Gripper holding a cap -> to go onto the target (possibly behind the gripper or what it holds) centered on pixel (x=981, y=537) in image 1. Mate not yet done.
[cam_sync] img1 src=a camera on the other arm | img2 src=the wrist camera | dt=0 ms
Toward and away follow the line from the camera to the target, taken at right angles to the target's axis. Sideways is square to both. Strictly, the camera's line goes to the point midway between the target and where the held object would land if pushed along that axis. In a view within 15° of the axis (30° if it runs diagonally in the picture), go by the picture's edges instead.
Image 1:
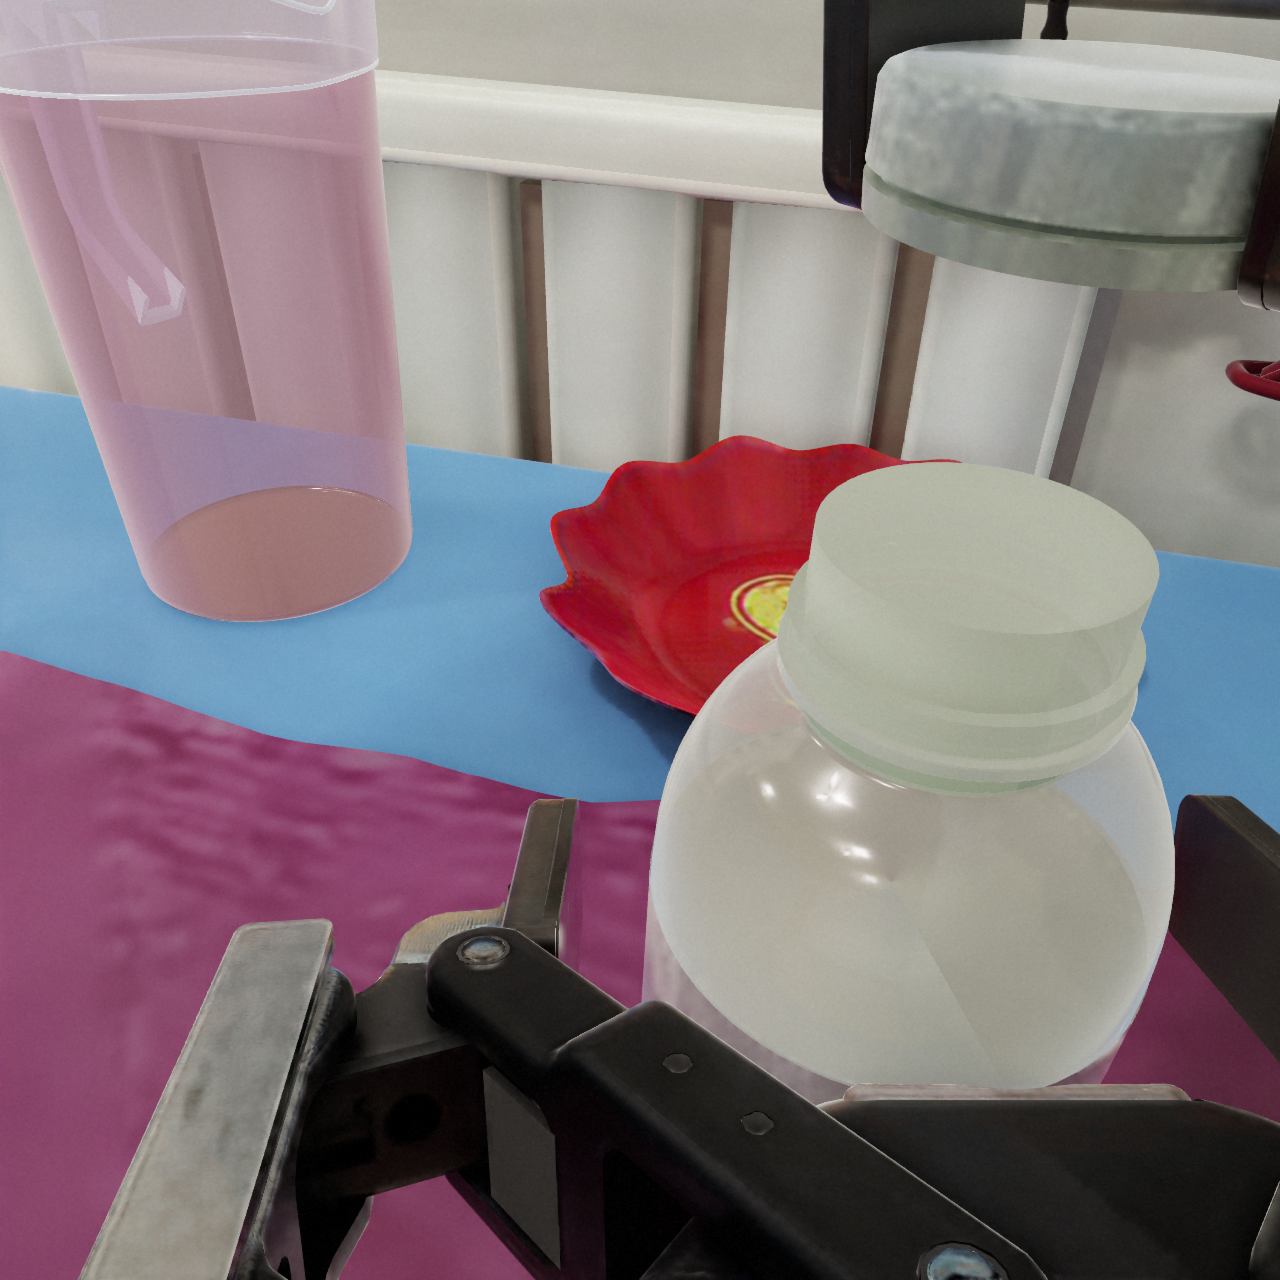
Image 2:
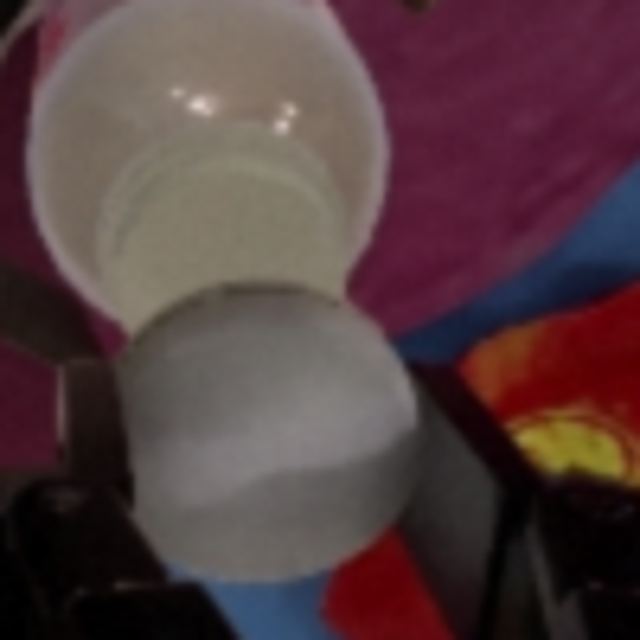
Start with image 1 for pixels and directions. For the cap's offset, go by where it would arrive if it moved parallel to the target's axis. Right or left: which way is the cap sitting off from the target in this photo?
right
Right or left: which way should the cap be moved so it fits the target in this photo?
left
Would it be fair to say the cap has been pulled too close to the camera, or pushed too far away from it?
pushed
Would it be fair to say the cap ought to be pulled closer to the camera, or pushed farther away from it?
pulled
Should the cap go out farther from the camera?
No
